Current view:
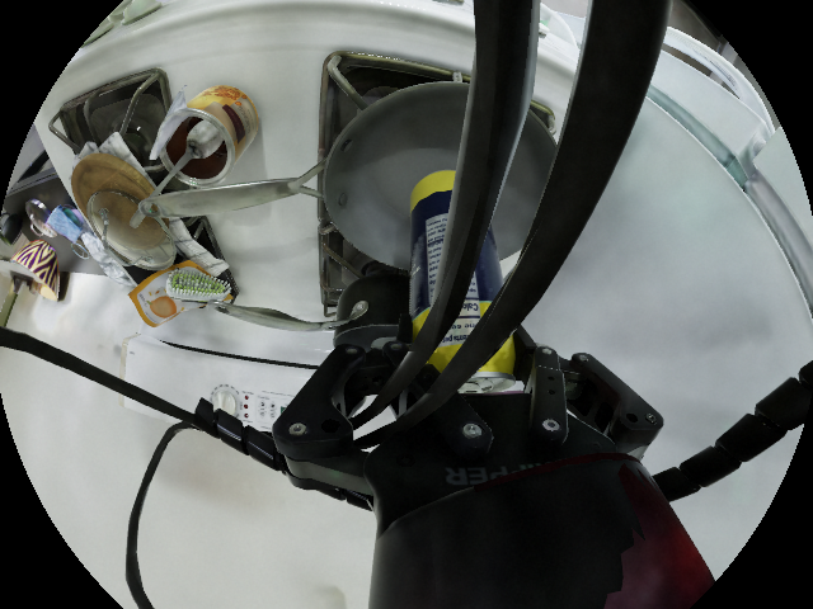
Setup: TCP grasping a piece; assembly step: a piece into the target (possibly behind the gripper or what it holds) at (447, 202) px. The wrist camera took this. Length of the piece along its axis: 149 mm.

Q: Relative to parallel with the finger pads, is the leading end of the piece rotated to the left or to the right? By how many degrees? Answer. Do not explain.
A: Left, 2 degrees

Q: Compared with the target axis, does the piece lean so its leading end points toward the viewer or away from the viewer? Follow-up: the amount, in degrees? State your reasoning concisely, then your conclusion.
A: Leading end at (446, 193)
50 mm back along its center line: (452, 240)
If it were straight, that would be at (453, 239)
The difference has a component of 1.0 px away from the viewer
At about 0.99 px/mm, that's 1.0 / 0.99 = 1.0 mm
Its rear end leans asin(1.0 / 50) = 1° that way, so its leading end points toward the viewer
Answer: Toward, 1 degree

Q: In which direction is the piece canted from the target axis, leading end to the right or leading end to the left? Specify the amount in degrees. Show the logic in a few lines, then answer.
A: Leading end at (446, 193)
50 mm back along its center line: (452, 240)
If it were straight, that would be at (453, 239)
The difference has a component of 1.1 px to the left
At about 1.48 px/mm, that's 1.1 / 1.48 = 0.7 mm
Its rear end leans asin(0.7 / 50) = 1° that way, so its leading end points to the right
Answer: Right, 1 degree

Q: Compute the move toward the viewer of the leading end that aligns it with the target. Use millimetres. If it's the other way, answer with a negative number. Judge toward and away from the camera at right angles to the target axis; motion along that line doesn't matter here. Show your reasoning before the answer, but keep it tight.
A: Leading end at (446, 193), target at (447, 202)
Gap along the axis ≈ 6.3 mm
Pushed straight in, it lands at (445, 188)
Its miss has a component of 13.7 px toward the viewer
Scale that way ≈ 0.93 px/mm
Offset = 13.7 / 0.93 = 14.7 mm
Answer: -14.7
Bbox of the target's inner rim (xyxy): [325, 86, 561, 272]
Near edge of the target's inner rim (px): (426, 88)
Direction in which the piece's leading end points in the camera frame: [0.01, -0.88, 0.47]
